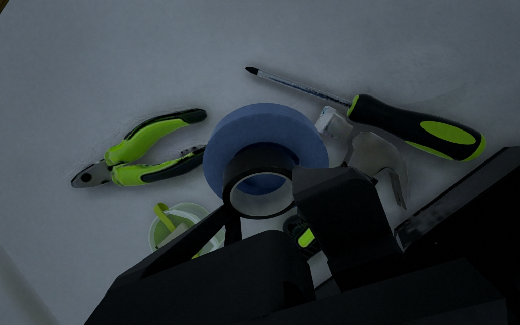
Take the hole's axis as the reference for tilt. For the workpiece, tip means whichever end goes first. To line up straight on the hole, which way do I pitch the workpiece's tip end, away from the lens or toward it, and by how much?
Away from the lens, 4.2°
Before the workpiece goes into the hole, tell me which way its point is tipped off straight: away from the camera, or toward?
Toward
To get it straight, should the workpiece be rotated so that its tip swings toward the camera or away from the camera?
Away from the camera
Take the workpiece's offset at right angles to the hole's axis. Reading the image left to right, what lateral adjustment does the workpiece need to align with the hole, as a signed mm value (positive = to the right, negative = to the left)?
+3.5 mm
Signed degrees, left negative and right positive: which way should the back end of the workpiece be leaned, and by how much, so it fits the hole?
-6.7°
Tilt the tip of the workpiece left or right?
Right
